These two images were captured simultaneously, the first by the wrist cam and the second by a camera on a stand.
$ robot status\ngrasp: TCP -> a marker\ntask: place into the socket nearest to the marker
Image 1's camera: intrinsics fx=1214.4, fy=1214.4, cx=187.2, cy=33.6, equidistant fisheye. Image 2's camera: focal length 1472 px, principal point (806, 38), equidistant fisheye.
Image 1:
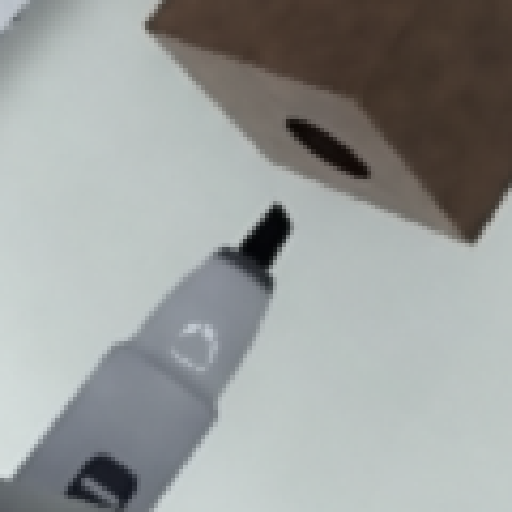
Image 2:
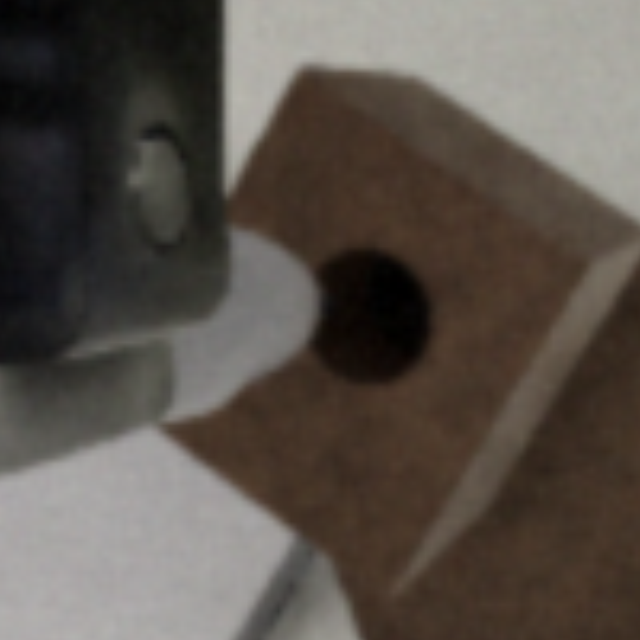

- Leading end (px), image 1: (285, 212)
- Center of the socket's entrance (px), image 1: (327, 148)
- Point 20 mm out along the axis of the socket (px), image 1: (243, 269)
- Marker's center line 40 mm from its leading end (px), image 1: (105, 463)
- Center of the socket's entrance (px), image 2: (365, 317)
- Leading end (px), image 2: (318, 300)
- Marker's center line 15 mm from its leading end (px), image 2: (245, 305)
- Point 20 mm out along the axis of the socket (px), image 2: (285, 346)
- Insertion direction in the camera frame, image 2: [0.06, 0.05, 1.00]
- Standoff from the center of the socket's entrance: 11.1 mm
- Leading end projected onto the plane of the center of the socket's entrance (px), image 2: (360, 287)
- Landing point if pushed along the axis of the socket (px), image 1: (332, 145)

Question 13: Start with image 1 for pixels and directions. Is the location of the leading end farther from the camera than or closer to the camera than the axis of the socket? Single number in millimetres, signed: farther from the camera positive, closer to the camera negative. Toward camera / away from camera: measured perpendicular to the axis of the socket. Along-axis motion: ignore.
-3.0

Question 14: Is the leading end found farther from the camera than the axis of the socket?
No

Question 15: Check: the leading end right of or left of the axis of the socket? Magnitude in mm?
Right, 0.3 mm

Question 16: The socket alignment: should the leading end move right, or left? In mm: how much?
Left, 0.3 mm

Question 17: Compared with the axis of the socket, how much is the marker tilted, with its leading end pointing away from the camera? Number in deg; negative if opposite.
5.1

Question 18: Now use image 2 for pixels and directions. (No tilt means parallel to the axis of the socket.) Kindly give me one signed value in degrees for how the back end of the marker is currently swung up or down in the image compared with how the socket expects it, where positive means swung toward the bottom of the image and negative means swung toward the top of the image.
-5.1°
